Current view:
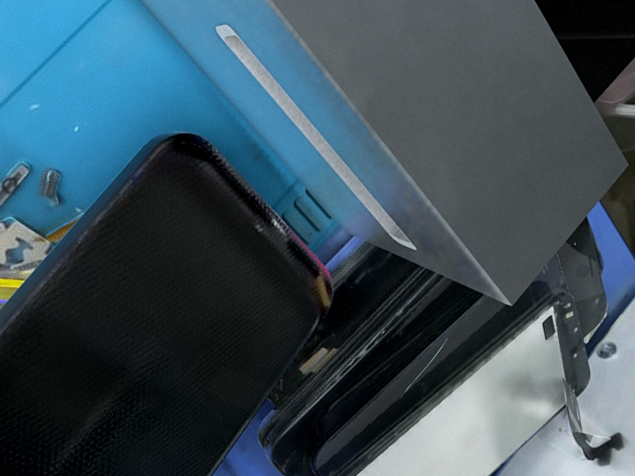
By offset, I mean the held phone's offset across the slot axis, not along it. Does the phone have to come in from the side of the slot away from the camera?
Yes

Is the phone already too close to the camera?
No

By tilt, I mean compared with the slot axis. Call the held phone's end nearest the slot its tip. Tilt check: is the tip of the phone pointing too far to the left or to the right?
left

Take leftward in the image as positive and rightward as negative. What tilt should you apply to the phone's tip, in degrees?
-5°

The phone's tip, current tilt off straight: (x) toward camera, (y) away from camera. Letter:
y

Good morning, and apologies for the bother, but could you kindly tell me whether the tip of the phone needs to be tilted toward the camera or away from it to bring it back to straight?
Toward

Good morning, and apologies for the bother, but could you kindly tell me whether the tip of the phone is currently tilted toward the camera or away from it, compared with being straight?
Away
